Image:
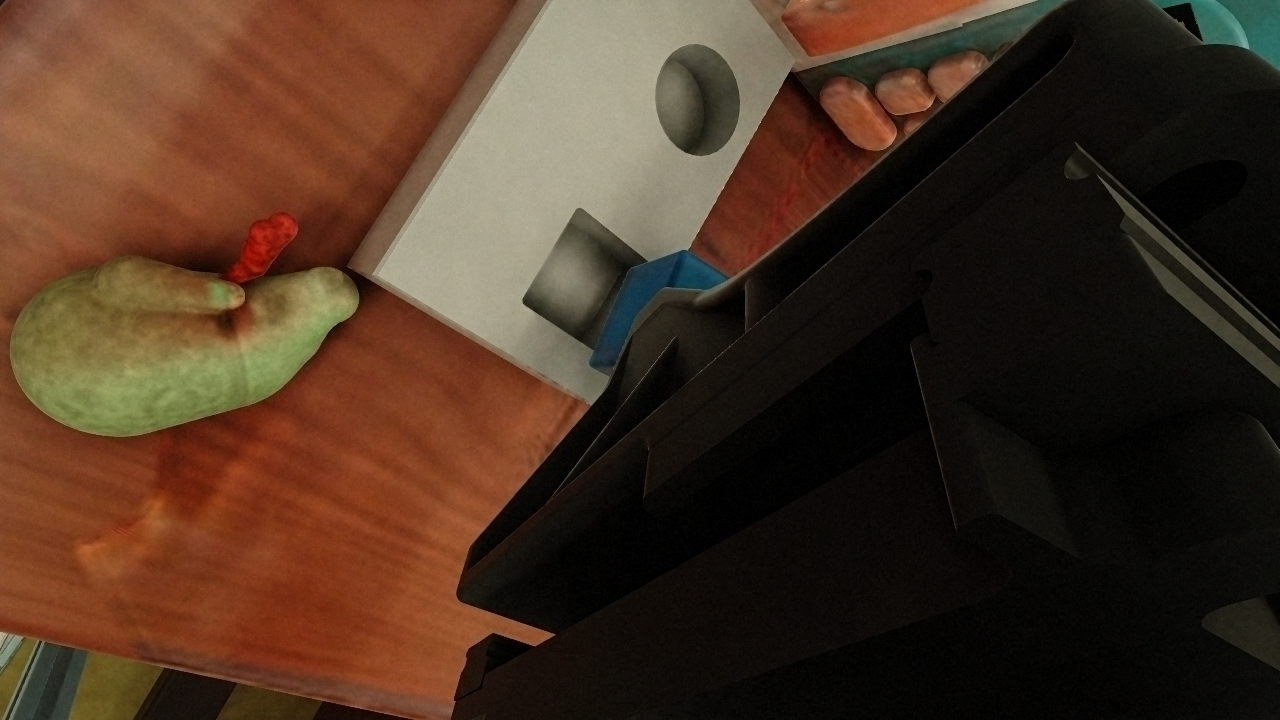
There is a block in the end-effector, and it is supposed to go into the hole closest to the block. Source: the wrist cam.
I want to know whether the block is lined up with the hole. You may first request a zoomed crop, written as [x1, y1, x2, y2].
[460, 130, 820, 490]
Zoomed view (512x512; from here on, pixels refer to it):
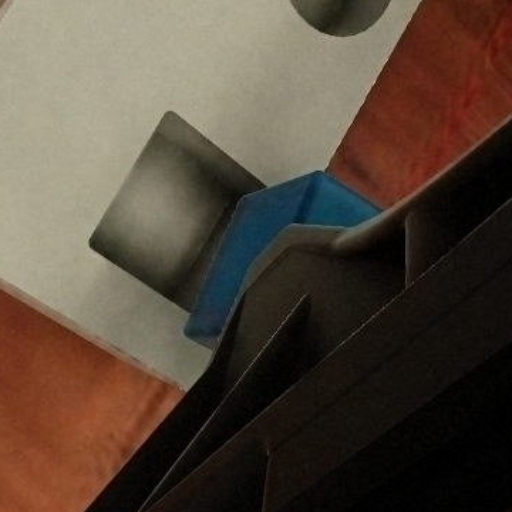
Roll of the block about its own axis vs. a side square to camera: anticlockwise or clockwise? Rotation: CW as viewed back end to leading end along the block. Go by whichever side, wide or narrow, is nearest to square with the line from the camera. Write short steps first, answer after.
Across its leading end, its midline runs from x=244, y=368 to x=301, y=230
Square to the camera, that would run from x=282, y=374 to x=263, y=221
So it's rolled about 32° clockwise
Answer: clockwise
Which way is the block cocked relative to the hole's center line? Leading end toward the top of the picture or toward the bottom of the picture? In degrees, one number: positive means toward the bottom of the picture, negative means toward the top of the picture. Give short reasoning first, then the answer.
Leading end at x=273, y=298
10 mm back along its center line: x=297, y=295
If it were straight, that would be at x=301, y=306
The difference has a component of 9.7 px toward the top of the picture
At about 5.21 px/mm, that's 9.7 / 5.21 = 1.9 mm
Its back end leans asin(1.9 / 10) = 11° that way, so its leading end points toward the bottom of the picture
Answer: 11
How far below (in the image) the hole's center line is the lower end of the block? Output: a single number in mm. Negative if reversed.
11.9
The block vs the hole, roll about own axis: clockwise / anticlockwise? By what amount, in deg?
anticlockwise, 4°
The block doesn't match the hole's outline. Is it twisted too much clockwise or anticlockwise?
anticlockwise
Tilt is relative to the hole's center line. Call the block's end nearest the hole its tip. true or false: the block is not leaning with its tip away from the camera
false
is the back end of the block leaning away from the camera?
no
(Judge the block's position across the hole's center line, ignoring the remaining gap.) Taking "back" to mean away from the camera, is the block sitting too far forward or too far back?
too far back
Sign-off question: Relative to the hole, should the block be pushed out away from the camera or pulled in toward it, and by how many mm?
In toward the camera, 15.9 mm
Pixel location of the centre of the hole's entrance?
x=187, y=219
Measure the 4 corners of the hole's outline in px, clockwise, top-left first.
x=168, y=107, x=279, y=196, x=205, y=323, x=85, y=245
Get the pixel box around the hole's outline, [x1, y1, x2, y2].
[85, 107, 279, 323]
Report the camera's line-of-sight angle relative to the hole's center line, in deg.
28°
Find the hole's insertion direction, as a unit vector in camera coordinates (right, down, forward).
[-0.53, -0.17, 0.83]
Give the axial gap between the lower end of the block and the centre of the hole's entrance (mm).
12.9 mm
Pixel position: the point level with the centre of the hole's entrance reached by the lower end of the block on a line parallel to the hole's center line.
x=240, y=289
